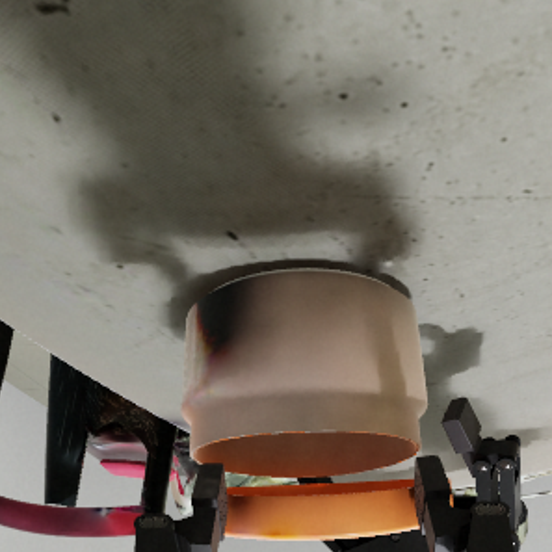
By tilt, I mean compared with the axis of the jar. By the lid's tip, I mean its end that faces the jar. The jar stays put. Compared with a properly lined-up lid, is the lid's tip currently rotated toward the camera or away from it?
The tip is rotated 12° toward the camera.

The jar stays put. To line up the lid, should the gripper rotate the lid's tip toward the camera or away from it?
Rotate the tip 12° away from the camera.

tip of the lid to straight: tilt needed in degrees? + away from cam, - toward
+12°

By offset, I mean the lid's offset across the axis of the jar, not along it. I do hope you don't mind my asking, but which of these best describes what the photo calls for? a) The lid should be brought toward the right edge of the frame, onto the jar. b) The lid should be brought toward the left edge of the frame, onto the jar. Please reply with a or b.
b

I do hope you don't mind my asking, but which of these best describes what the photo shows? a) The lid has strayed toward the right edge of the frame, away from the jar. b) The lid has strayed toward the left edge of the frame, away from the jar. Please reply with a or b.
a

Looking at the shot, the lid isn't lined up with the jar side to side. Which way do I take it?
Left
